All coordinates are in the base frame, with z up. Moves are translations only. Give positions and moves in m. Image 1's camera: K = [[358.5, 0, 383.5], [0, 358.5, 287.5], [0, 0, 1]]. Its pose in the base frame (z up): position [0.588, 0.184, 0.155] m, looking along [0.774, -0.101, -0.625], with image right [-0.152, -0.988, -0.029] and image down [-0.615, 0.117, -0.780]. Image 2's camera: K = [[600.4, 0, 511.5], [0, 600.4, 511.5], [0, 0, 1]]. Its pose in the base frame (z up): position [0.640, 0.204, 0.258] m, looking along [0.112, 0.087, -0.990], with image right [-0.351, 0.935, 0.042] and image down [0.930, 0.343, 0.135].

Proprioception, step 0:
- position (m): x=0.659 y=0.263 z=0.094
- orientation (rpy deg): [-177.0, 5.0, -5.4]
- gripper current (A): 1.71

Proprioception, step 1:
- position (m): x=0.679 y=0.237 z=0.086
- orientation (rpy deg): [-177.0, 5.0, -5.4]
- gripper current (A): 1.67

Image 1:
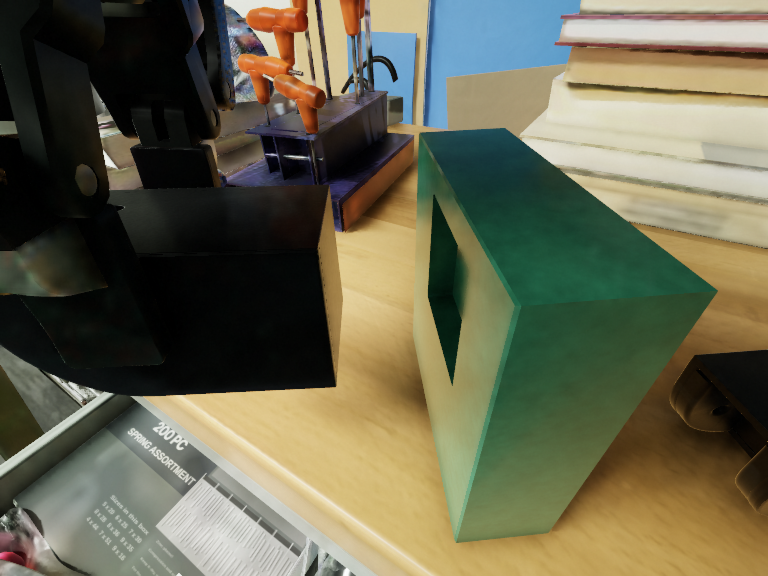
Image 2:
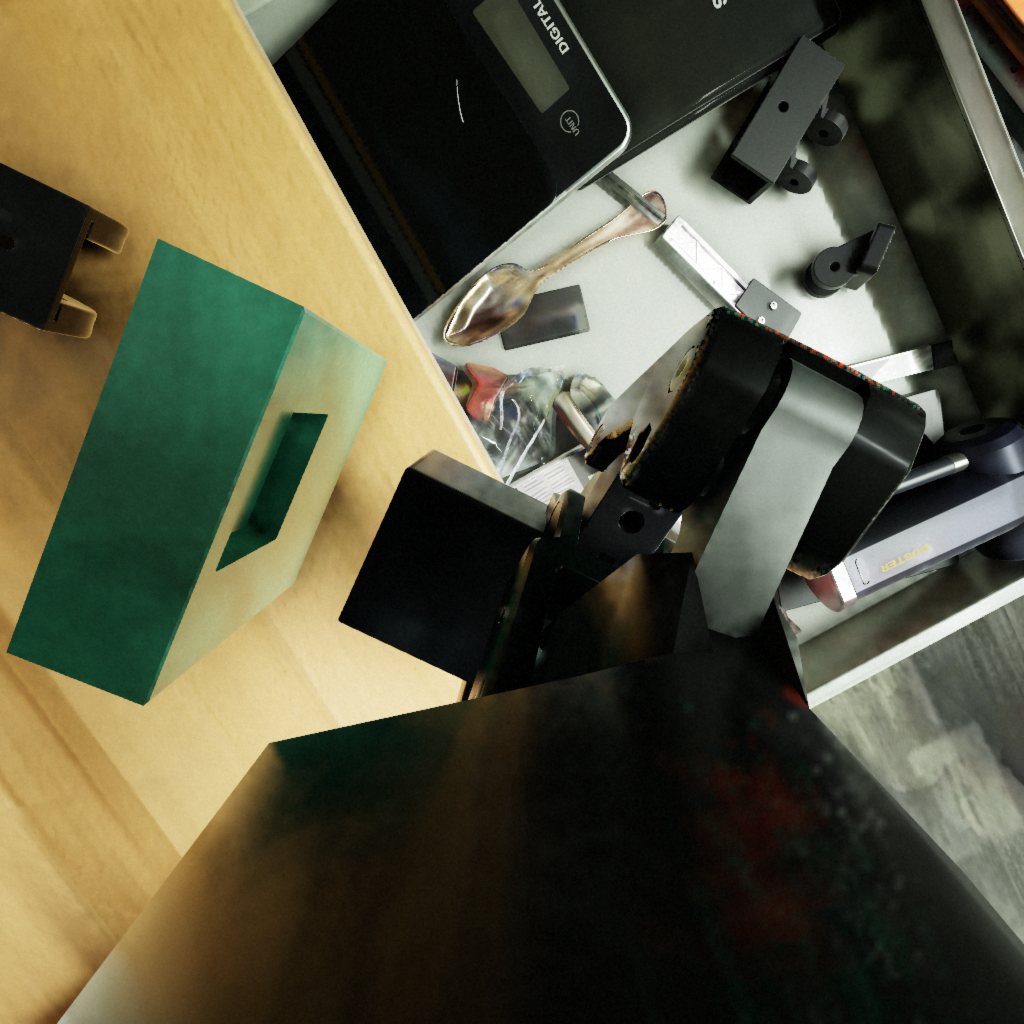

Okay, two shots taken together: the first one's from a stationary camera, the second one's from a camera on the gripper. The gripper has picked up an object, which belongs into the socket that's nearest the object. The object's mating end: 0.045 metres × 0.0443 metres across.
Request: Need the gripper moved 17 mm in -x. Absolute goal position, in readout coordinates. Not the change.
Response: x=0.662 y=0.237 z=0.086
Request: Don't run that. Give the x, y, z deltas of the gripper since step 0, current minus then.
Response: x=0.020 y=-0.026 z=-0.008
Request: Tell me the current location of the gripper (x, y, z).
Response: x=0.679 y=0.237 z=0.086
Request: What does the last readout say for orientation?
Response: [-177.0, 5.0, -5.4]
